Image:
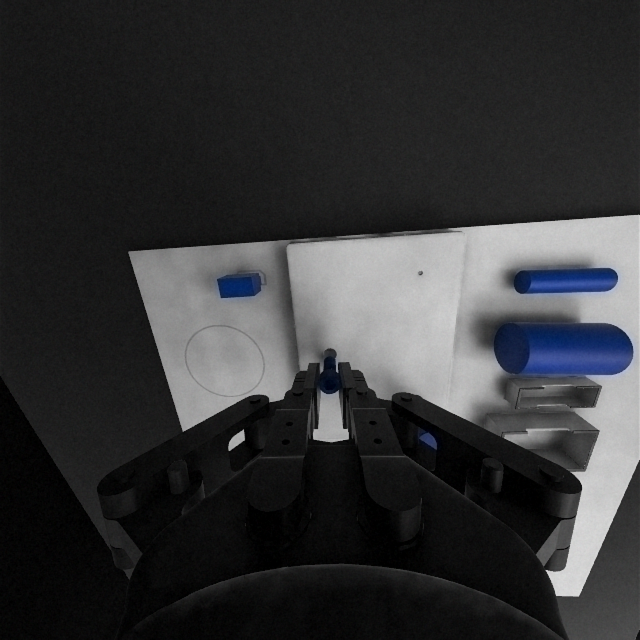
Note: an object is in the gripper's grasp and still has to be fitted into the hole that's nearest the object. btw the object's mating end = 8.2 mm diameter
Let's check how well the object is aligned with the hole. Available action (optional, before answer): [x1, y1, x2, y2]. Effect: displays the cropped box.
[270, 310, 370, 410]
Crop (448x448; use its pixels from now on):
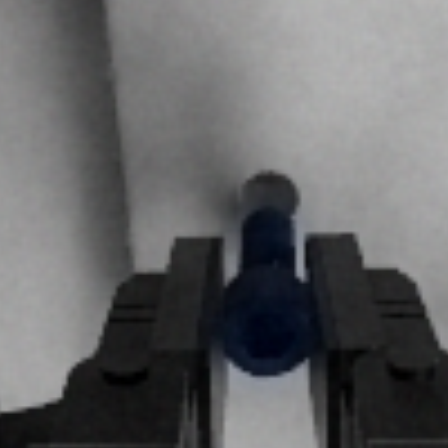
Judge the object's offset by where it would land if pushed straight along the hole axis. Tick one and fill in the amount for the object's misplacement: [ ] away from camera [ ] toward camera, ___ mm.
Away from camera, 4.3 mm
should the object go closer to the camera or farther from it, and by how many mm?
closer to the camera, 4.3 mm
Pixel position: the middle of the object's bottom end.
[268, 230]
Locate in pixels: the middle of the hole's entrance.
[268, 198]
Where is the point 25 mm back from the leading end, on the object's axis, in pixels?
[266, 325]
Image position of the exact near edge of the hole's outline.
[269, 172]
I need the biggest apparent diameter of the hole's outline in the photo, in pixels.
58 px
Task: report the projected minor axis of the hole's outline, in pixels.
52 px
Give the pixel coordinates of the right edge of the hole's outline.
[298, 199]
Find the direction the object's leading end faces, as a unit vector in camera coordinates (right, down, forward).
[0.05, -0.36, 0.93]
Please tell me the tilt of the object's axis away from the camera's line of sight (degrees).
30 degrees
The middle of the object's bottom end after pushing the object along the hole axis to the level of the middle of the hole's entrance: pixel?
[268, 223]
